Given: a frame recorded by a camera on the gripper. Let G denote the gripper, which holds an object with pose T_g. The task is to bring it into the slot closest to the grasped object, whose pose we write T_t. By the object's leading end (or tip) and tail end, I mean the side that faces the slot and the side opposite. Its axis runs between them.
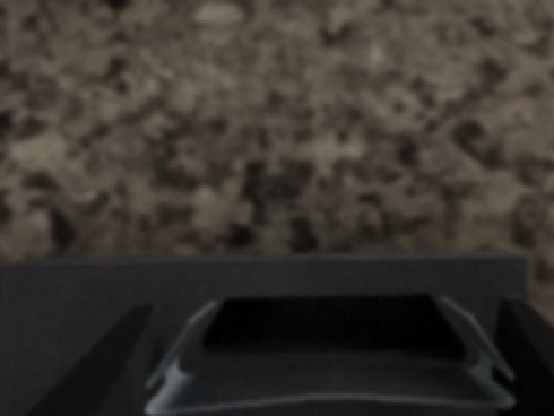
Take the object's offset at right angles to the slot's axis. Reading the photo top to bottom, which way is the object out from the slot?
Toward the top
